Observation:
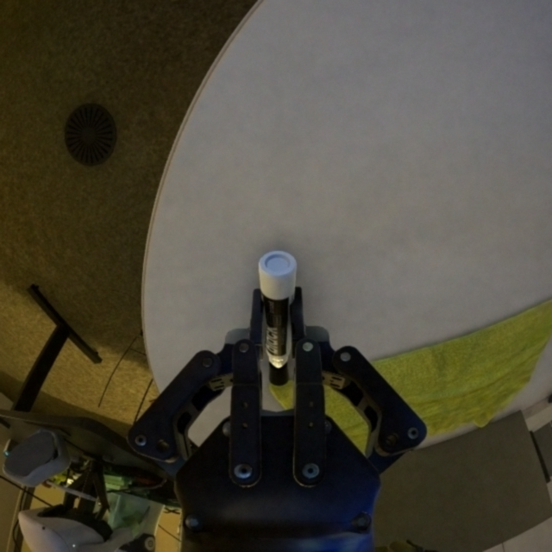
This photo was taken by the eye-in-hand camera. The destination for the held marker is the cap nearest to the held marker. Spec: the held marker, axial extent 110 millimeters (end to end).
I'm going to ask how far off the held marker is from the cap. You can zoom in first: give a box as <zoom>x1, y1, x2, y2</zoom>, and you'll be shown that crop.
<zoom>220, 290, 320, 390</zoom>
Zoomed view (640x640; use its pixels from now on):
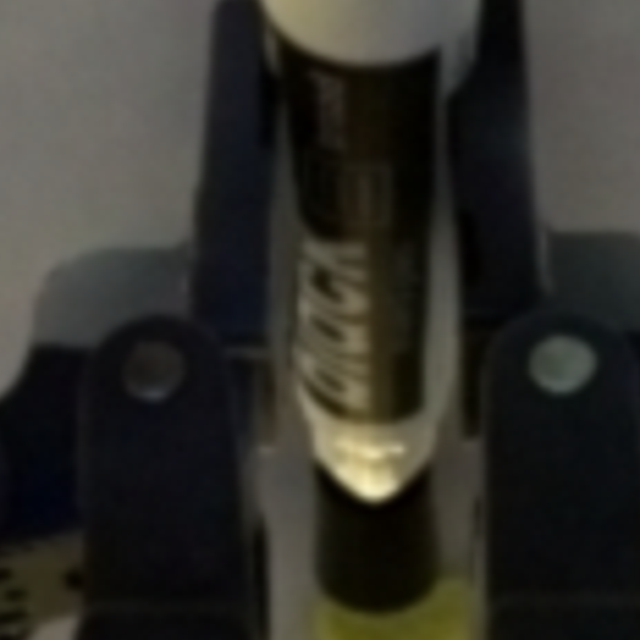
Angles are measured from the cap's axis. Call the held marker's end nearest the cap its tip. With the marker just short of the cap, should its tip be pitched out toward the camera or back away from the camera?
Out toward the camera
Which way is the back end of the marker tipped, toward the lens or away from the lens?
Toward the lens
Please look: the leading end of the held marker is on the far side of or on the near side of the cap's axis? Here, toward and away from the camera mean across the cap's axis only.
Near side
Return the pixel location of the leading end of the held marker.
(374, 468)
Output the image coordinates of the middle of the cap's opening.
(373, 468)
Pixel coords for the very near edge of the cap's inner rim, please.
(375, 515)
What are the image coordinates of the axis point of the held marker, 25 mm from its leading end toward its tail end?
(373, 372)
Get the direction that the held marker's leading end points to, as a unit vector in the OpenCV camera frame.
[0.01, 0.69, 0.73]
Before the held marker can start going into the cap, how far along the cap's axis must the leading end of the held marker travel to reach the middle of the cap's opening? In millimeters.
6 mm
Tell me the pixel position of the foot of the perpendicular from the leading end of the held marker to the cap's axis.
(372, 442)
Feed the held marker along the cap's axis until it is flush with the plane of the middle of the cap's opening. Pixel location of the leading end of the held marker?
(375, 494)
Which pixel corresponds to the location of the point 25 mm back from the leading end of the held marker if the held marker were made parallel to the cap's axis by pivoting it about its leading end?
(368, 343)
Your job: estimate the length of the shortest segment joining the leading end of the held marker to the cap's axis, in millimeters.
4
